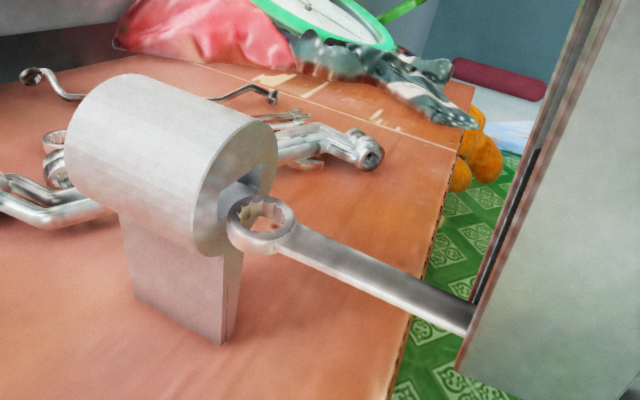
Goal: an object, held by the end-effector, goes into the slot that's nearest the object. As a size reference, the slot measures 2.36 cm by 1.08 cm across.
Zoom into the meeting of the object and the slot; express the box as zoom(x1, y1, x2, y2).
zoom(30, 20, 400, 390)
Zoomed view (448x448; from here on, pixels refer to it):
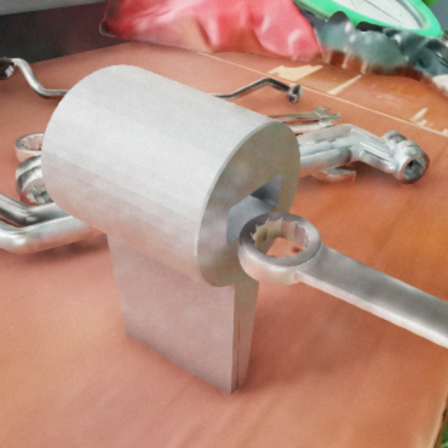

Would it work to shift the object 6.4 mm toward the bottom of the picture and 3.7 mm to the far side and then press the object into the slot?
No. That move goes the wrong way. Turn the object 6° clockwise, as seen from its rear end. Move the object 6.4 mm toward the top of the picture and 3.7 mm to the far side. Then guide it straight in.
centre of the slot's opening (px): (255,207)
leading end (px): (245,231)
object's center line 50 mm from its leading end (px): (435,319)
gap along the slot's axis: 2.1 mm
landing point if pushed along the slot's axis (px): (238,227)
